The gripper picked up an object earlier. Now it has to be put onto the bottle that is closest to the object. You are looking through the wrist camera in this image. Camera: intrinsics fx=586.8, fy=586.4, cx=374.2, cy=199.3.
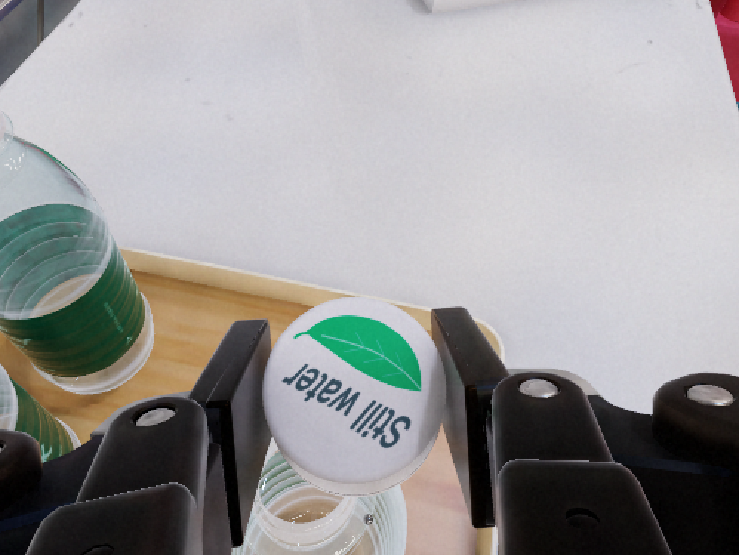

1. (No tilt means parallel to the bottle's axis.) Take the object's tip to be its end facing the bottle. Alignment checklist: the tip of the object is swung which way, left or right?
right
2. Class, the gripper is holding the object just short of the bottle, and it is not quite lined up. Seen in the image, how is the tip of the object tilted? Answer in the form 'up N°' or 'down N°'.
up 6°
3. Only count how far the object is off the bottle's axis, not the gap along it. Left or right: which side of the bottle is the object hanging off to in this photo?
right
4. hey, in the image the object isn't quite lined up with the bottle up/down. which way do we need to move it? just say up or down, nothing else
down
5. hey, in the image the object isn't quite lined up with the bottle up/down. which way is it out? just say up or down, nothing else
up
